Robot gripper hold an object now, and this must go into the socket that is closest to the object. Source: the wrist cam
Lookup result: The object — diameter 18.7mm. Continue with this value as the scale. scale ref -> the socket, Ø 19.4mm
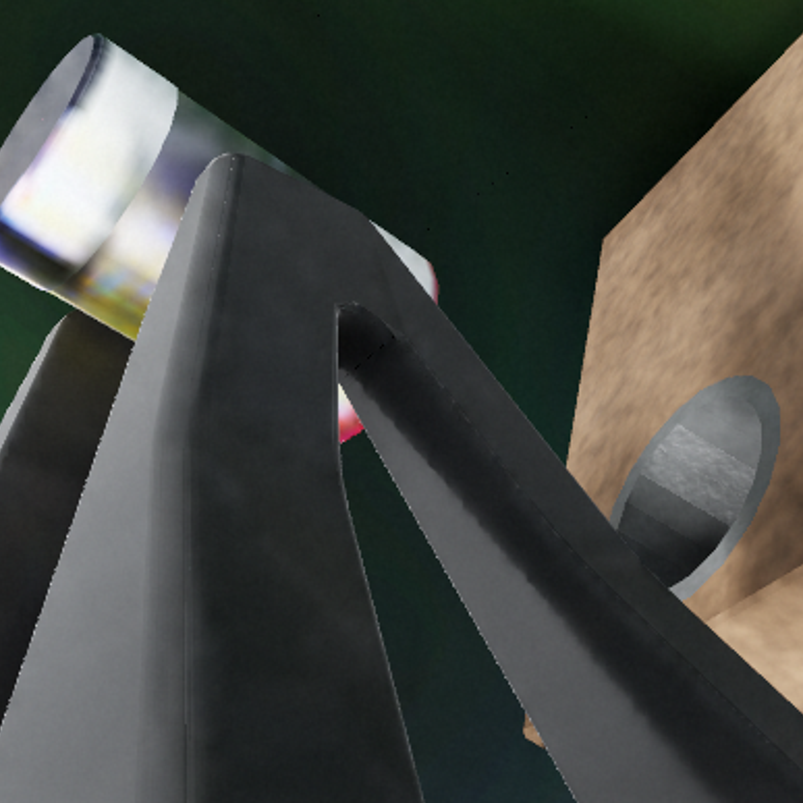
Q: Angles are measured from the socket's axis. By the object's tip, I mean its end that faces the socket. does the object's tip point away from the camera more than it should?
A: yes
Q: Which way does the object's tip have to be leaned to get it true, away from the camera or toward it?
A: Toward
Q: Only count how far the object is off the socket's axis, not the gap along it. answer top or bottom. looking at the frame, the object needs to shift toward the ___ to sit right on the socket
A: top
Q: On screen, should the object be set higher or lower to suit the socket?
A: higher
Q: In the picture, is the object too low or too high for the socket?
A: It's too low in the picture.
